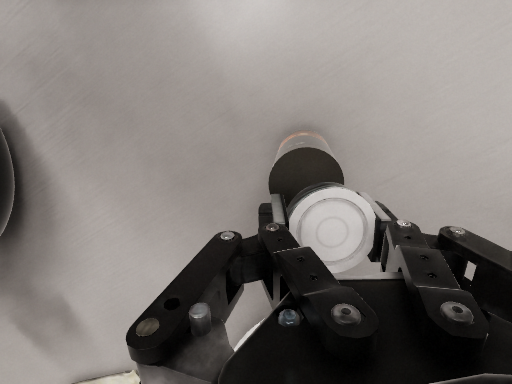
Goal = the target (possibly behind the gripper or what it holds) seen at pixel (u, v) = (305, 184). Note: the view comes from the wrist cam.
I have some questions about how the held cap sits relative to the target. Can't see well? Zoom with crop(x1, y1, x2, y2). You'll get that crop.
crop(240, 120, 440, 320)
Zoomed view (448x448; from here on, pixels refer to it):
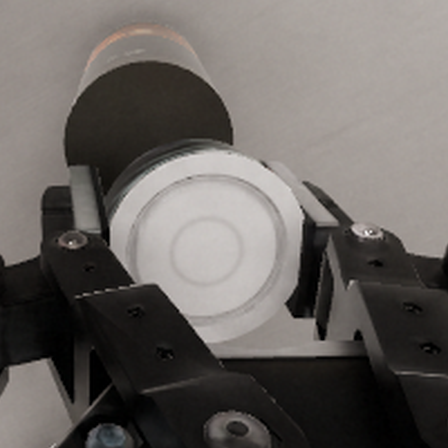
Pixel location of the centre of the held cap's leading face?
(191, 230)
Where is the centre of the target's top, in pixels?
(147, 144)
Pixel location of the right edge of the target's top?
(234, 132)
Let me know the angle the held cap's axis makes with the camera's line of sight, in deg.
24
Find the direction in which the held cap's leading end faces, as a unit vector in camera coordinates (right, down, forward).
[-0.02, -0.24, 0.97]
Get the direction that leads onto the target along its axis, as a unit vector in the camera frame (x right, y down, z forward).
[0.13, -0.30, 0.94]
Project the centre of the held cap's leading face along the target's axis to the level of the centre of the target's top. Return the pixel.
(184, 197)
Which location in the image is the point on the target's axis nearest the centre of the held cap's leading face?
(149, 171)
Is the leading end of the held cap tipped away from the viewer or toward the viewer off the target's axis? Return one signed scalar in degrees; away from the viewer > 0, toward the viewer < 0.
2
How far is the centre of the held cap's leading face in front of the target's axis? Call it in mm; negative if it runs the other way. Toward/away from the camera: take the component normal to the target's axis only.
-14.6
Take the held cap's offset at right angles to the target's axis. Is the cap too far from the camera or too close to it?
Too far from the camera, by 14.6 mm.
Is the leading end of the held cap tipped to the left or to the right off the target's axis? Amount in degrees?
10° left
